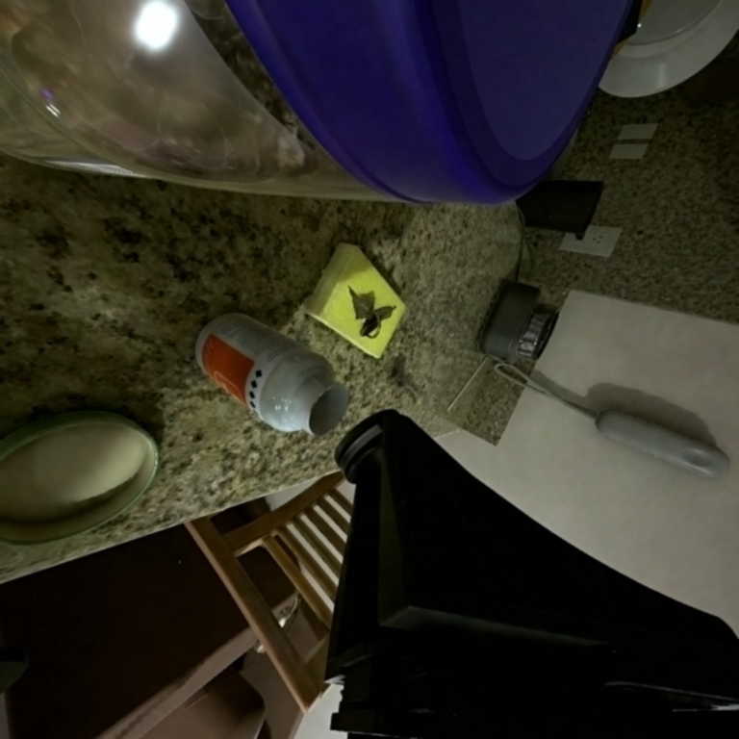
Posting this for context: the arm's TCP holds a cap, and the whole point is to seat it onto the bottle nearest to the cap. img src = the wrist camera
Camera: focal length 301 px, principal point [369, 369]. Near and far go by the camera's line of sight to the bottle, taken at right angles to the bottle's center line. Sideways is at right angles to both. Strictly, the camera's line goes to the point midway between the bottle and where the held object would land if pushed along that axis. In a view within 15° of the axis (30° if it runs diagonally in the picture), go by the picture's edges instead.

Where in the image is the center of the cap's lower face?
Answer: [367, 436]
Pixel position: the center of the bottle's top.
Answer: [330, 410]
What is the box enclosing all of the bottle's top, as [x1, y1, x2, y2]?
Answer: [306, 383, 350, 437]
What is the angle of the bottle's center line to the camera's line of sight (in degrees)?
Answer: 56
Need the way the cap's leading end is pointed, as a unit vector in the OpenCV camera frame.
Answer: [-0.56, -0.64, 0.52]
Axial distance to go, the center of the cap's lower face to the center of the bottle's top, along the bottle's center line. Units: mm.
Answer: 25 mm
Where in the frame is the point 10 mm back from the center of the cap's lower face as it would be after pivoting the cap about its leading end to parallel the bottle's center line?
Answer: [383, 446]
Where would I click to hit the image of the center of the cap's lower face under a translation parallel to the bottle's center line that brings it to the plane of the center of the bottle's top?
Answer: [334, 414]
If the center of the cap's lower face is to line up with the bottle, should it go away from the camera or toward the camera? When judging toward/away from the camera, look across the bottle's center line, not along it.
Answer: toward
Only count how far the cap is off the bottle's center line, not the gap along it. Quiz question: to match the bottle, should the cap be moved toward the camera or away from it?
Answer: Toward it
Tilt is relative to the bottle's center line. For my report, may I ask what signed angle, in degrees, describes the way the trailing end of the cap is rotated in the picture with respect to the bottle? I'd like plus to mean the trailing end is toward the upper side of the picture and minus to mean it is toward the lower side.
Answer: -19°
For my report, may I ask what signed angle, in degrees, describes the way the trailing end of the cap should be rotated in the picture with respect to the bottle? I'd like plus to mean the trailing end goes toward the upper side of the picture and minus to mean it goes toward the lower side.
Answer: +19°
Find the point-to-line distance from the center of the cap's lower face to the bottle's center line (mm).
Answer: 5
